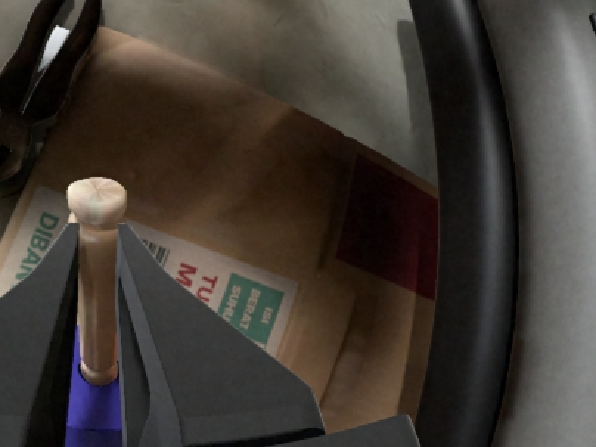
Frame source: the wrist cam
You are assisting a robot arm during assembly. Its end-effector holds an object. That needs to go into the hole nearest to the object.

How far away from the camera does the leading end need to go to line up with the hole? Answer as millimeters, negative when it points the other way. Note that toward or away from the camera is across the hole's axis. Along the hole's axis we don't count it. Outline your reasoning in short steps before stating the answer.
Leading end at (99, 371), hole at (97, 371)
Gap along the axis ≈ 3.0 mm
Pushed straight in, it lands at (98, 376)
Its miss has a component of 4.9 px closer to the camera
Scale that way ≈ 1.79 px/mm
Offset = 4.9 / 1.79 = 2.7 mm
Answer: 2.7
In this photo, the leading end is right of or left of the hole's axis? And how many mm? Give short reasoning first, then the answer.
Leading end at (99, 371), hole at (97, 371)
Gap along the axis ≈ 3.0 mm
Pushed straight in, it lands at (98, 376)
Its miss has a component of 1.7 px right
Scale that way ≈ 2.48 px/mm
Offset = 1.7 / 2.48 = 0.7 mm
Answer: 0.7 mm right
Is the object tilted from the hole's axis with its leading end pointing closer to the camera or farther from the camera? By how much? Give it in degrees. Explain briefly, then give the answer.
If it were straight, the object would be seen about 42° from end-on
It's seen about 36° from end-on
Its rear end leans 42 - 36 = 6° closer to the camera, so its leading end points farther from the camera
Answer: 6° farther
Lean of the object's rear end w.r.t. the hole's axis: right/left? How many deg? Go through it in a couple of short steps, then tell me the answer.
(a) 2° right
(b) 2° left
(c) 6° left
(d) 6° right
Leading end at (99, 371)
50 mm back along its center line: (98, 278)
If it were straight, that would be at (115, 269)
The difference has a component of 15.4 px left
At about 3.1 px/mm, that's 15.4 / 3.1 = 5.0 mm
Its rear end leans asin(5.0 / 50) = 6° that way, so its leading end points right
Answer: c
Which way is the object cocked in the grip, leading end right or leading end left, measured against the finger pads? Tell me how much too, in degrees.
2° right
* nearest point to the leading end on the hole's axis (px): (98, 366)
